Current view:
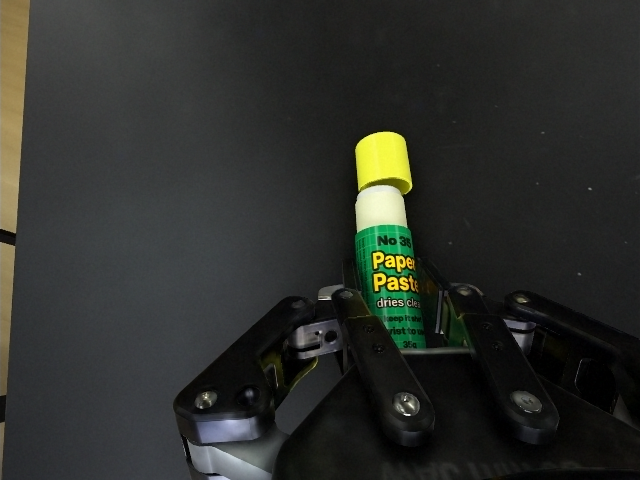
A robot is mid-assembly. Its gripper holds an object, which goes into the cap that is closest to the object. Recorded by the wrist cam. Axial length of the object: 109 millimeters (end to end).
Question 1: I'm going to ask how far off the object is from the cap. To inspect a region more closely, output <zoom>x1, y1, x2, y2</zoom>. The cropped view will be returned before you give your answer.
<zoom>270, 70, 530, 330</zoom>
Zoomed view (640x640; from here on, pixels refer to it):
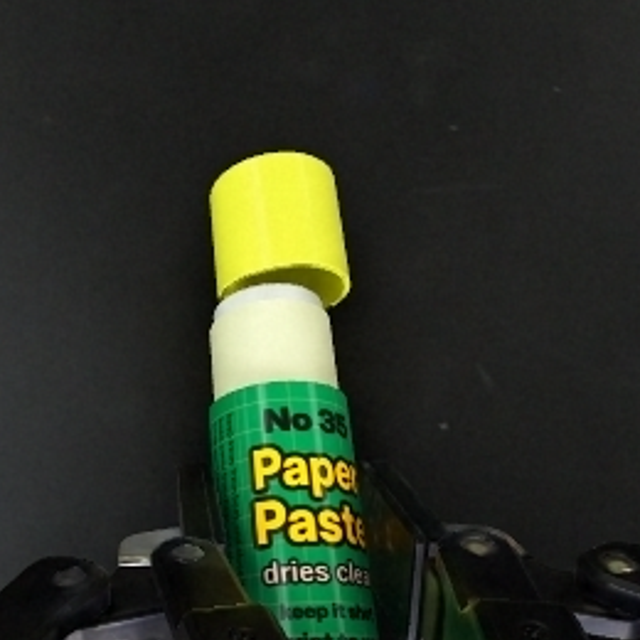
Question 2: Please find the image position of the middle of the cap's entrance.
[283, 295]
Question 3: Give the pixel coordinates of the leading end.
[267, 310]
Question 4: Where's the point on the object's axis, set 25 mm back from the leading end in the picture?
[276, 409]
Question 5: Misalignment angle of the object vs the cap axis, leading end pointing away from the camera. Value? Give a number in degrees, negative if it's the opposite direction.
+4
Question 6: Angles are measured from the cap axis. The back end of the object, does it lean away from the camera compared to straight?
No
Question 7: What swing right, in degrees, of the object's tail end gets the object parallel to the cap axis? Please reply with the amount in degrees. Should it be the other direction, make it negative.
+1
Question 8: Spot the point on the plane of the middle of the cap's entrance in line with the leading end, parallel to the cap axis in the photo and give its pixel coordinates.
[265, 294]
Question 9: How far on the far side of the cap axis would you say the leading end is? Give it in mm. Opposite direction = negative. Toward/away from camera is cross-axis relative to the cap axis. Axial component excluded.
-2
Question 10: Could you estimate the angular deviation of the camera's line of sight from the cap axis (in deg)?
64
